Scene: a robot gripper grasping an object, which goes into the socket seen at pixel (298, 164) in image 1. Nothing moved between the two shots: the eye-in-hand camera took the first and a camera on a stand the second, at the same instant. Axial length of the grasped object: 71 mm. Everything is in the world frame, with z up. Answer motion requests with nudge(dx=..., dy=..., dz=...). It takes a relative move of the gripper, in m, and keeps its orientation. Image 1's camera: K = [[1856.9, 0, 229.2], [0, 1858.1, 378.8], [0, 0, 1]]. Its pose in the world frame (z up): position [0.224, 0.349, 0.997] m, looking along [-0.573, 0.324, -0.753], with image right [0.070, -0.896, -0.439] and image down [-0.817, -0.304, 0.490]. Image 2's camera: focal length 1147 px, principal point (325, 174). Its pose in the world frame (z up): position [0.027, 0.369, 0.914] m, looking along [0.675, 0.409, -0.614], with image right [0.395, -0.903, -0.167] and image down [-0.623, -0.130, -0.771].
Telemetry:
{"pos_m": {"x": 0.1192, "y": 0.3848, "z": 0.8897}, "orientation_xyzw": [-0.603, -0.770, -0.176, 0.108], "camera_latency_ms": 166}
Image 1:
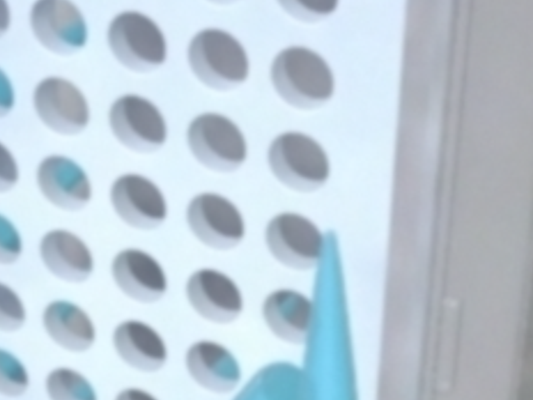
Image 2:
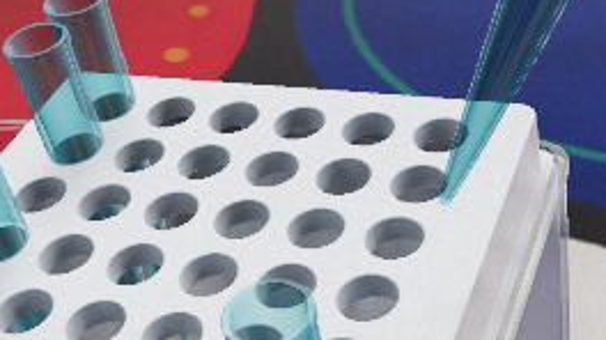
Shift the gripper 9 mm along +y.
nudge(dx=0.0000, dy=0.0090, dz=0.0000)
